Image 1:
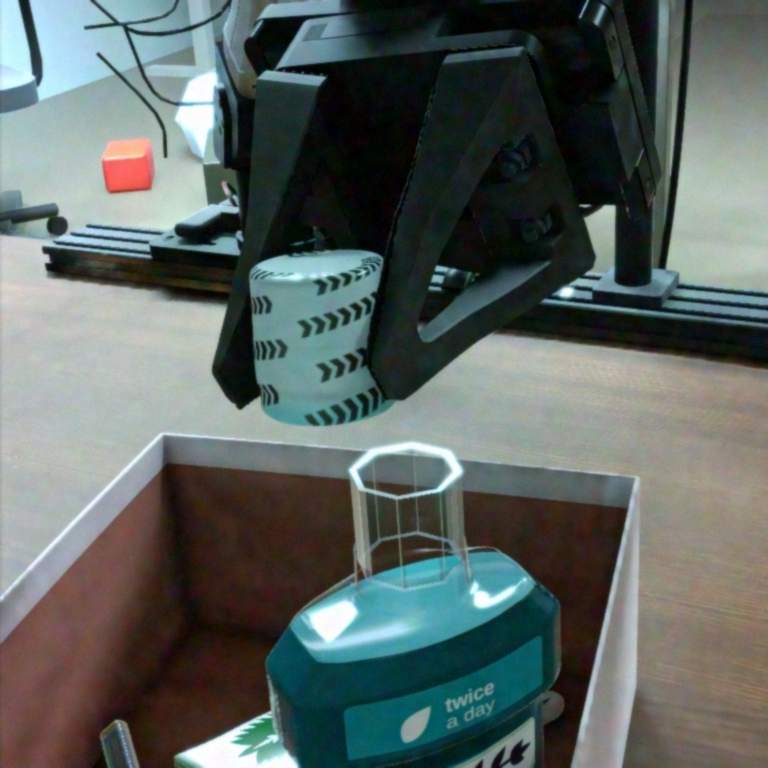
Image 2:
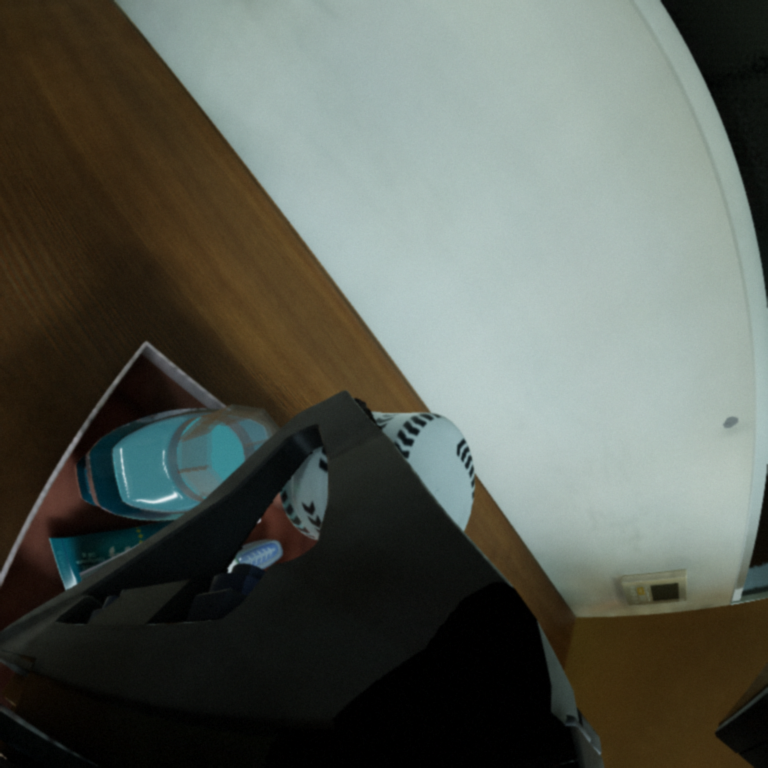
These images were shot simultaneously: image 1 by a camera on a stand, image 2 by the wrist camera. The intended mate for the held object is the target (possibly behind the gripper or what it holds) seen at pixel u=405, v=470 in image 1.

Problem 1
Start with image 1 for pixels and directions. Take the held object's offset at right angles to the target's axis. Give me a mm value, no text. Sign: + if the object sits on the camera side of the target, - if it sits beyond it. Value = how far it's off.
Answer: -4.8
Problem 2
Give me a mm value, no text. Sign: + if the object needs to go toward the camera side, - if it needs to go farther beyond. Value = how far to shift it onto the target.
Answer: 4.8
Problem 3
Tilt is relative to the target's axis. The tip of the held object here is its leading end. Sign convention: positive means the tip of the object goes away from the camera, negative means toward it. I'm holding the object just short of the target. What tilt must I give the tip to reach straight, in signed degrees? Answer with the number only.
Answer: 8
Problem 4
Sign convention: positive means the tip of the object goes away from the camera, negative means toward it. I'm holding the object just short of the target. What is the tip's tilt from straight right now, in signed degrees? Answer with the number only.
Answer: -8
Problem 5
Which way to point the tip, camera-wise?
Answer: Away from the camera.
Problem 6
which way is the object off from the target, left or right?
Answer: left
